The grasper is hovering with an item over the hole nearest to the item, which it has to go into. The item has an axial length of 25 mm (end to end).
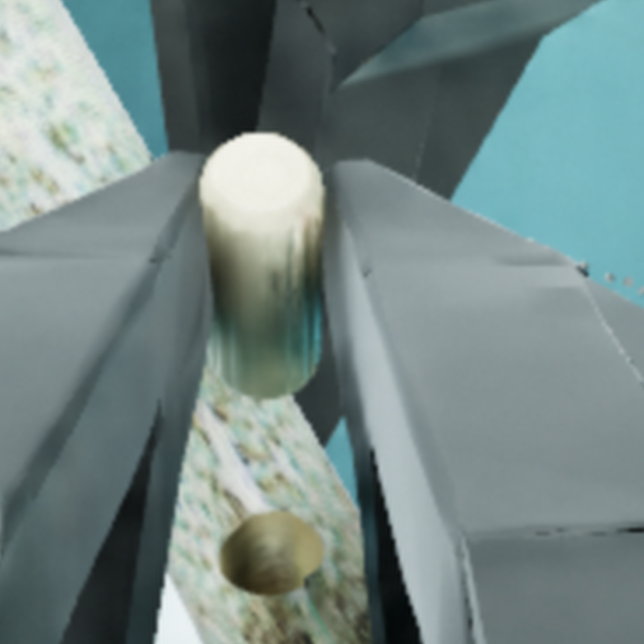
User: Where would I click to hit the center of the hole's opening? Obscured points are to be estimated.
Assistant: x=271, y=552

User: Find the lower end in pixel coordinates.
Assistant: x=264, y=364

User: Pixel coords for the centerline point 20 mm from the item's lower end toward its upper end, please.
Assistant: x=261, y=210

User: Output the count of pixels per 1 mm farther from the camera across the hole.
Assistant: 10.1

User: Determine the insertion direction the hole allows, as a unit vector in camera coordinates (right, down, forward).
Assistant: [0.02, 0.76, 0.65]

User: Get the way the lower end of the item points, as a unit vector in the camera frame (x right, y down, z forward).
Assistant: [-0.01, 0.57, 0.82]

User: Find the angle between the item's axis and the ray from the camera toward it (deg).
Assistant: 30.3°

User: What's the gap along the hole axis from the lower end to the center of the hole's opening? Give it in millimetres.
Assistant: 15.3 mm

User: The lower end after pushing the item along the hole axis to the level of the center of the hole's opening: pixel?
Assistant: x=271, y=509

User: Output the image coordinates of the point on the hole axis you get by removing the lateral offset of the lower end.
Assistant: x=264, y=407

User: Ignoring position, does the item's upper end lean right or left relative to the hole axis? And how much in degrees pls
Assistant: Right, 0.9°

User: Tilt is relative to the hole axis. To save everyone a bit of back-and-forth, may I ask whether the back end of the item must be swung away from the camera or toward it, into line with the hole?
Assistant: Away

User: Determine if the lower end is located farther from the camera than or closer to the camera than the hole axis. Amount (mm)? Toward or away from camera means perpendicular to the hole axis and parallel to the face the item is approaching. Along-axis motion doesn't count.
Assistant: Farther, 4.3 mm

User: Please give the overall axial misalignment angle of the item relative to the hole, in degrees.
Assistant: 15.5°
